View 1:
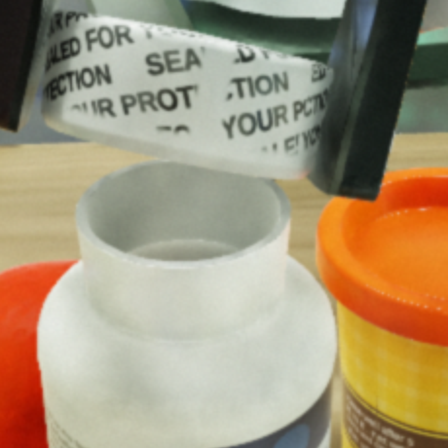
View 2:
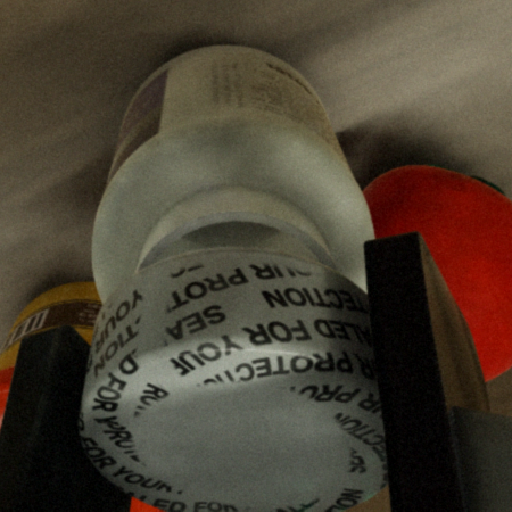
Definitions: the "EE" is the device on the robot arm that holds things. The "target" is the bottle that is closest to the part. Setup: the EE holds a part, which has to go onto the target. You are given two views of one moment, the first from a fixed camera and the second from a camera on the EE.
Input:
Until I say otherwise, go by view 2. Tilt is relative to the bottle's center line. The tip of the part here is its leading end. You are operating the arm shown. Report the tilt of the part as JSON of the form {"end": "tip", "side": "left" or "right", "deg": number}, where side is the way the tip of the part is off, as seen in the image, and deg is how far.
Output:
{"end": "tip", "side": "right", "deg": 3}
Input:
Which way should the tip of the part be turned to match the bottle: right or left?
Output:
Left
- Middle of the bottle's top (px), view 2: (237, 315)
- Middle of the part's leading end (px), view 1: (176, 152)
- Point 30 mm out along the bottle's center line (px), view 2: (245, 434)
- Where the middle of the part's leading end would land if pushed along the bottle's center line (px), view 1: (177, 213)
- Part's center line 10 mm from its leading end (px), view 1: (189, 83)
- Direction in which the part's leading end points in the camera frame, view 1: [-0.19, 0.98, 0.07]
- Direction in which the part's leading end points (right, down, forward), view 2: [0.05, -0.63, 0.77]
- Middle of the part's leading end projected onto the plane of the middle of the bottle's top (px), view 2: (236, 302)
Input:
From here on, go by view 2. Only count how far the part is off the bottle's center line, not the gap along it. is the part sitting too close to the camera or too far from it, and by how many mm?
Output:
too close to the camera, 2.0 mm
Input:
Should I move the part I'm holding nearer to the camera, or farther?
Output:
I should move it farther.
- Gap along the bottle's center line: 0.0100 m
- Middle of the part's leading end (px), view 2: (239, 336)
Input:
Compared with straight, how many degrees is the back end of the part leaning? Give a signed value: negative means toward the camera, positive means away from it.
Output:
+26°
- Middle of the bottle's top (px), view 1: (182, 207)
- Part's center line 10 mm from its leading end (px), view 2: (239, 402)
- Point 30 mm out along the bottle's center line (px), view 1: (178, 14)
